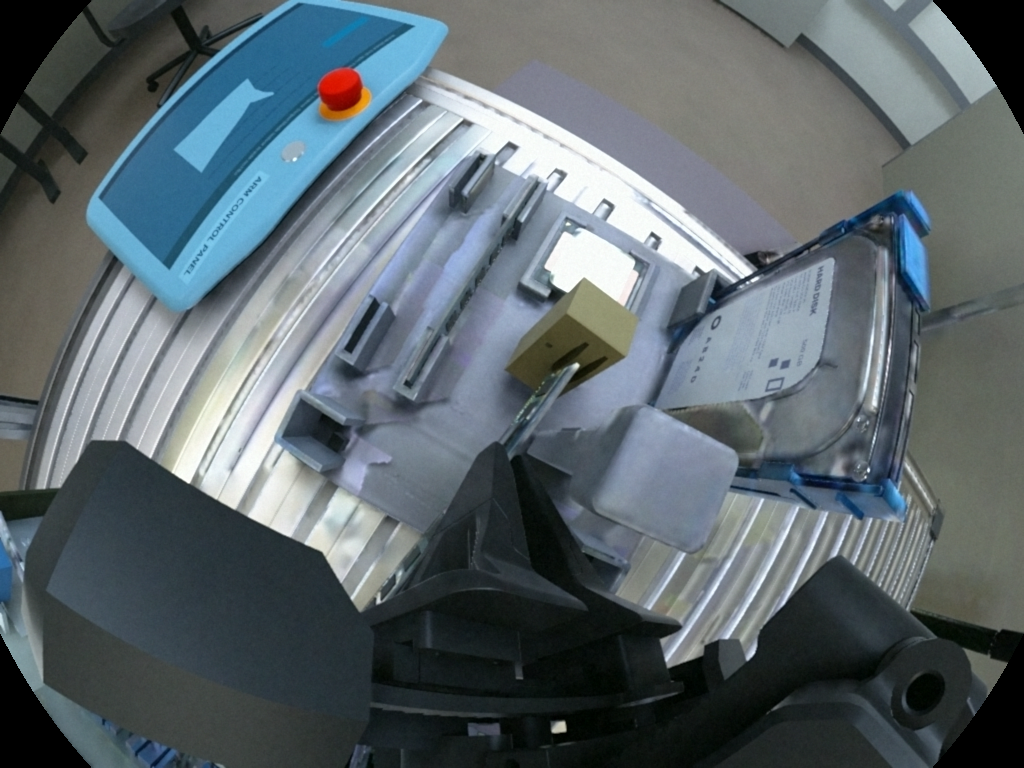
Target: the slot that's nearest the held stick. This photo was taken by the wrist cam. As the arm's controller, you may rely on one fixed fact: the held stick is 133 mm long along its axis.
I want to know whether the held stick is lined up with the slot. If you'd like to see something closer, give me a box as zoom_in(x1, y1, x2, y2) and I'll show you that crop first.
zoom_in(350, 320, 700, 670)
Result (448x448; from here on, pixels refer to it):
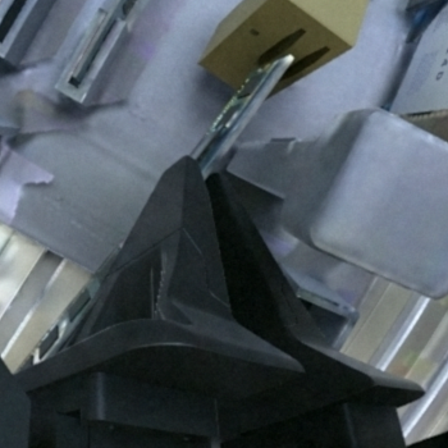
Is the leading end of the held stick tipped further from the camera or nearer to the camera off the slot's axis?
Nearer
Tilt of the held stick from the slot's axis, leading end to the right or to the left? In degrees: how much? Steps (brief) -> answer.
Leading end at (270, 65)
50 mm back along its center line: (175, 189)
If it were straight, that would be at (208, 202)
The difference has a component of 36.2 px to the left
At about 3.48 px/mm, that's 36.2 / 3.48 = 10.4 mm
Its rear end leans asin(10.4 / 50) = 12° that way, so its leading end points to the right
Answer: Right, 12°
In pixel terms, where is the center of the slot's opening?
(278, 49)
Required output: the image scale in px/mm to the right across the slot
3.0
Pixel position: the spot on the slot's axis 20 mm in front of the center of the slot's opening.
(256, 97)
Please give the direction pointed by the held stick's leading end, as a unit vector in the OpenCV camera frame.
[0.60, -0.74, 0.31]
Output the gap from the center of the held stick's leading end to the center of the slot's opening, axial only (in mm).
6.9 mm
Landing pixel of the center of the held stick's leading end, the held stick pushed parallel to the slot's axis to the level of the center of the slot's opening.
(277, 49)
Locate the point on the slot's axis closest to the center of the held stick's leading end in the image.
(271, 64)
